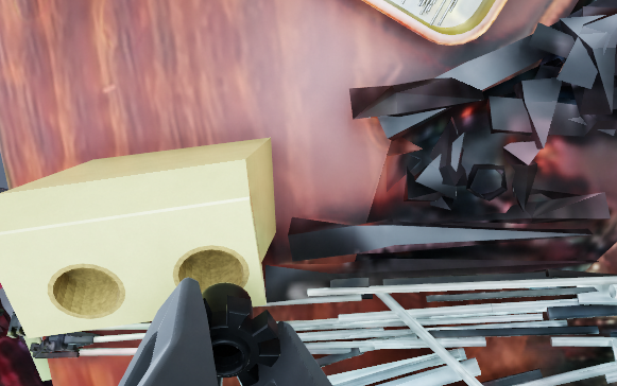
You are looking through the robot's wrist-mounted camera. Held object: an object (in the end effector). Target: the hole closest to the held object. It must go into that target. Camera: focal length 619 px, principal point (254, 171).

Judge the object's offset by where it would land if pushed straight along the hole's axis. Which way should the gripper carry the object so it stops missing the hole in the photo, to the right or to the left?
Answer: It should carry it to the left.

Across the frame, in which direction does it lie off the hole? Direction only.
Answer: right

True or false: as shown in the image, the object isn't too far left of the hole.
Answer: True

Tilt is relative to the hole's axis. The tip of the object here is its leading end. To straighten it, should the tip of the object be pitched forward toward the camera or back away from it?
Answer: The tip should be pitched forward toward the camera.

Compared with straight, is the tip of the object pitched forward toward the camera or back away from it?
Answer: The tip is pitched back away from the camera.

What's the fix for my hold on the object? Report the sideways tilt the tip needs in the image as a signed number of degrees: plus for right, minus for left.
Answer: -2°

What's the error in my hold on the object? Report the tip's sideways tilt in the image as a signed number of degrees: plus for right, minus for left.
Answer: 2°

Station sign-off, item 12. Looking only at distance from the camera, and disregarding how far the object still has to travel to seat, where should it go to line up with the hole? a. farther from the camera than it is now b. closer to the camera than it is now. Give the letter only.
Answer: a

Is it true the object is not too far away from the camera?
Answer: Yes

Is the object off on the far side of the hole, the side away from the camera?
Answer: No
